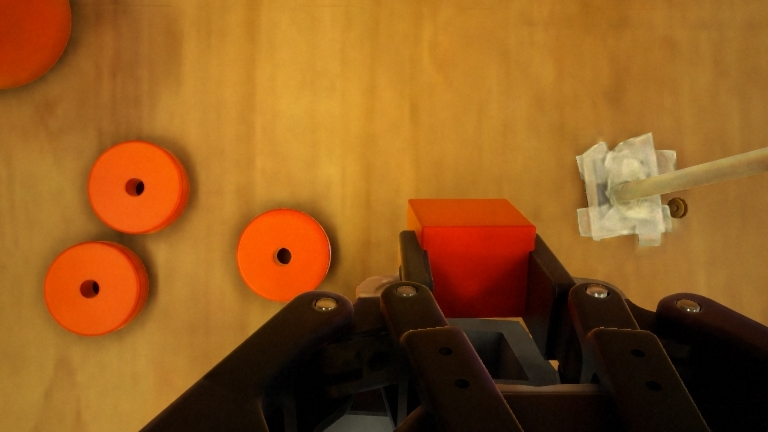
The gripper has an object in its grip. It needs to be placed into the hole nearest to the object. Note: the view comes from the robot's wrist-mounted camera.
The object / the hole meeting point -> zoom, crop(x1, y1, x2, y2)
crop(260, 132, 560, 432)
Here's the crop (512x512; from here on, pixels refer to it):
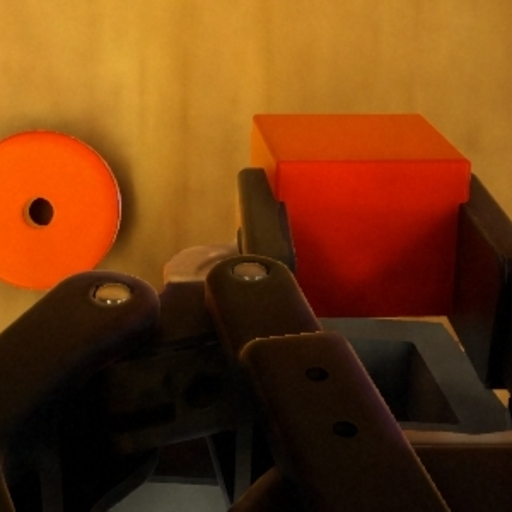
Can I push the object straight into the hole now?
No. Tilt the object's rear end 3 degrees right and 6 degrees away from the camera, pivoting on its leading end. Move the object 7.5 mm toward the camera. Then guide it straight in.
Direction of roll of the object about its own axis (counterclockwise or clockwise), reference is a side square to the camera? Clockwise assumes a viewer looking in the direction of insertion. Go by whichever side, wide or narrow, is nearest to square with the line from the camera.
counterclockwise
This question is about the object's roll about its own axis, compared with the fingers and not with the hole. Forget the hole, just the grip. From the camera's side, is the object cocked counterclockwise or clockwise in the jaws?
counterclockwise
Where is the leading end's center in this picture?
[346, 279]
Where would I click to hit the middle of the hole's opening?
[338, 373]
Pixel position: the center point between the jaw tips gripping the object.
[352, 216]
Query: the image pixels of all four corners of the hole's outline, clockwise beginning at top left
[234, 330], [412, 341], [465, 425], [247, 412]
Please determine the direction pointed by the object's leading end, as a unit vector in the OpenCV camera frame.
[-0.01, 0.96, 0.27]
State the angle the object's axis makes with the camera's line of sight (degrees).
66
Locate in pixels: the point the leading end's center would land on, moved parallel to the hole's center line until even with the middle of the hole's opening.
[338, 357]
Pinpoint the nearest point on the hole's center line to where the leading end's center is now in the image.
[347, 292]
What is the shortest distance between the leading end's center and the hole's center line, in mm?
7.5
